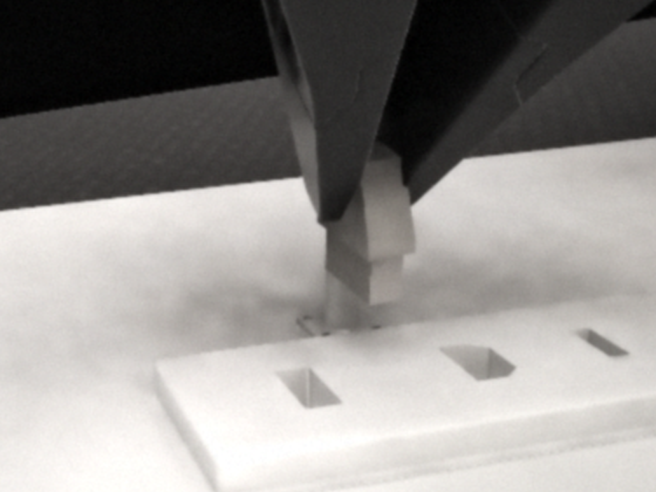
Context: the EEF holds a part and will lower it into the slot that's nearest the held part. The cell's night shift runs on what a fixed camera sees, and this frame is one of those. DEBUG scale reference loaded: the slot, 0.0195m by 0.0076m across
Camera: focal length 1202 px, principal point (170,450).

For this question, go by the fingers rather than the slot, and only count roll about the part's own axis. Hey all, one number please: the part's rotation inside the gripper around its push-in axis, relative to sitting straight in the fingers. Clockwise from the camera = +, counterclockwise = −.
-7°
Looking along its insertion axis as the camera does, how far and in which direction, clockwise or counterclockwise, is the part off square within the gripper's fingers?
It's 7° counterclockwise off square in the fingers.
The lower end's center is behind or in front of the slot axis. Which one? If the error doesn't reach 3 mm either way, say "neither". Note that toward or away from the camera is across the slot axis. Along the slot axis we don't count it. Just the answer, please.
Behind
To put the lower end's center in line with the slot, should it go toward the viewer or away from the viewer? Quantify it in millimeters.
4.3 mm toward
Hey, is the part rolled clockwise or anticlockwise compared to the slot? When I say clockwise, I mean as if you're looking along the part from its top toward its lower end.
Anticlockwise
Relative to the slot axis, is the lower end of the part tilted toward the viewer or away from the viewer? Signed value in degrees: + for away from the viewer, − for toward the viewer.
5
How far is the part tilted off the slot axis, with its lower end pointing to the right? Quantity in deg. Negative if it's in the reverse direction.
-2
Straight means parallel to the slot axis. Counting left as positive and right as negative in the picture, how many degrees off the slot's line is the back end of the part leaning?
-2°
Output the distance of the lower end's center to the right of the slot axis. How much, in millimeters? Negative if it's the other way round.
10.2
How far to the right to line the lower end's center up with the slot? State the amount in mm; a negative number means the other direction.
-10.2
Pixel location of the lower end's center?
(361,283)
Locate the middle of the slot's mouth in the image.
(307,386)
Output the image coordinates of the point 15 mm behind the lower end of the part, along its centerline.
(365,208)
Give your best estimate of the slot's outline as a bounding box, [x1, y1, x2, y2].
[273, 365, 343, 408]
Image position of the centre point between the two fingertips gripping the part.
(350,206)
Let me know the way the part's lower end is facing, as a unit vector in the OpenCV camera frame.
[0.03, 0.85, 0.53]
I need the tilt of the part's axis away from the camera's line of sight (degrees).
66
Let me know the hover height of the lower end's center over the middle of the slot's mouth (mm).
19.6
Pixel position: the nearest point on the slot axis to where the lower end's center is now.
(307,291)
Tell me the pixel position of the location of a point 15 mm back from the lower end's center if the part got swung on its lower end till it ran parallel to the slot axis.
(363,206)
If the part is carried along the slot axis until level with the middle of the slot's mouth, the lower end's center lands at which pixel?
(359,377)
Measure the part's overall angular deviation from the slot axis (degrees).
6
